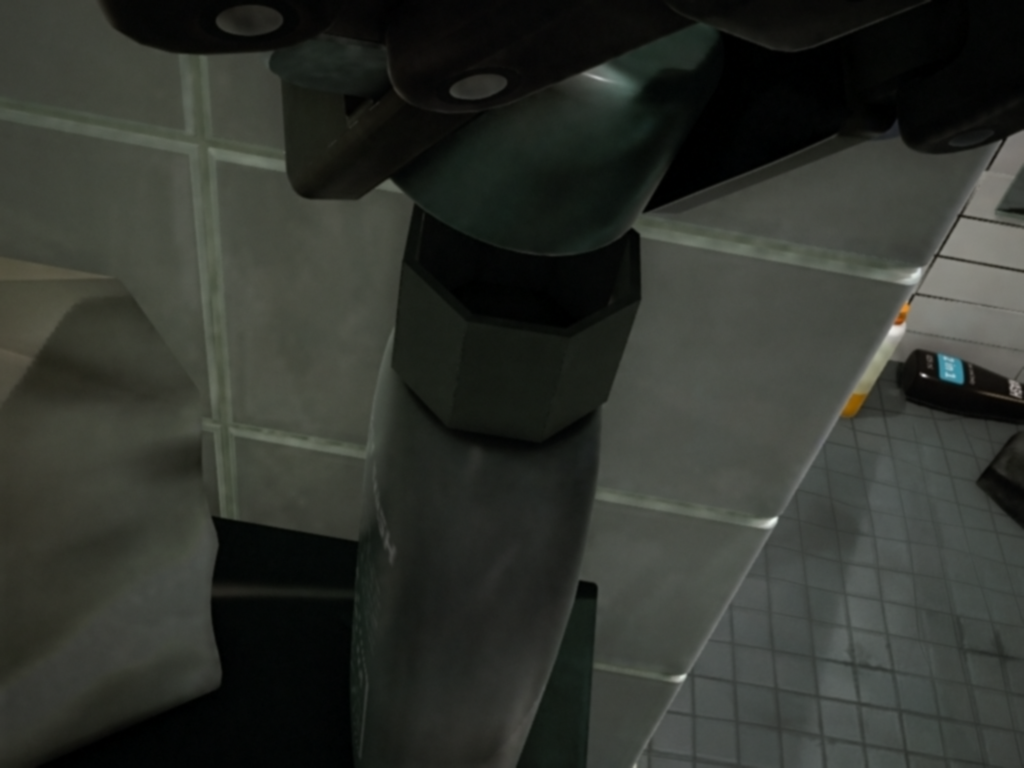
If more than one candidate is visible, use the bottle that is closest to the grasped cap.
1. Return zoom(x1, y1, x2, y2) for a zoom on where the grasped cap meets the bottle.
zoom(170, 0, 680, 510)
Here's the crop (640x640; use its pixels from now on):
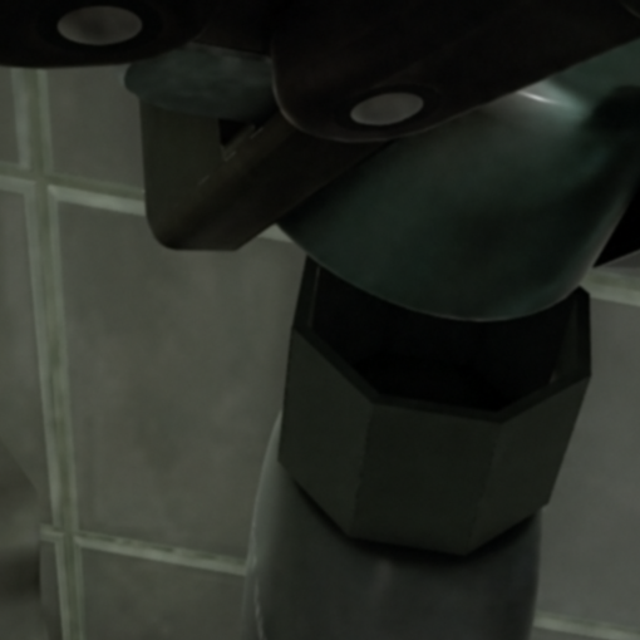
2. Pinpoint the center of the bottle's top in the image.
(445, 309)
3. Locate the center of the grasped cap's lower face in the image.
(413, 192)
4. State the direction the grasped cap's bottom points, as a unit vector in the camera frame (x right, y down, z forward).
[-0.35, 0.63, 0.70]
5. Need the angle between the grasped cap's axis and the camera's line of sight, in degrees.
56°
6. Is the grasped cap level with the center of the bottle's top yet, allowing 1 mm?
No
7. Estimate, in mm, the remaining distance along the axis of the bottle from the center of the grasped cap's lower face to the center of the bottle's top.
11.2 mm
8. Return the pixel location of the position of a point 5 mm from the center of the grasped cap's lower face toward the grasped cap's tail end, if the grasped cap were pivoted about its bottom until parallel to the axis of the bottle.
(420, 147)
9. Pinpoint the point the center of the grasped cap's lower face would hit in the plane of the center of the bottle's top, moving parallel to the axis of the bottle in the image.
(397, 283)
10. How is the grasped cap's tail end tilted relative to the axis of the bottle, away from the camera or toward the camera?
Away
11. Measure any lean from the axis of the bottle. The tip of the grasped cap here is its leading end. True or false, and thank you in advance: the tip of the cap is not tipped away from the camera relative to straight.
True
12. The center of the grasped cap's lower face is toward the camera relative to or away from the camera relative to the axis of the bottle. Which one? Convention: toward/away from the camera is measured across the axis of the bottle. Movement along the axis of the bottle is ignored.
Away
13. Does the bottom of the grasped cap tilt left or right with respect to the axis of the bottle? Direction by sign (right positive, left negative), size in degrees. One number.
-12
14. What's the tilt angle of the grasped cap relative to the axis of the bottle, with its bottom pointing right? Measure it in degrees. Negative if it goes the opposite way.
-12
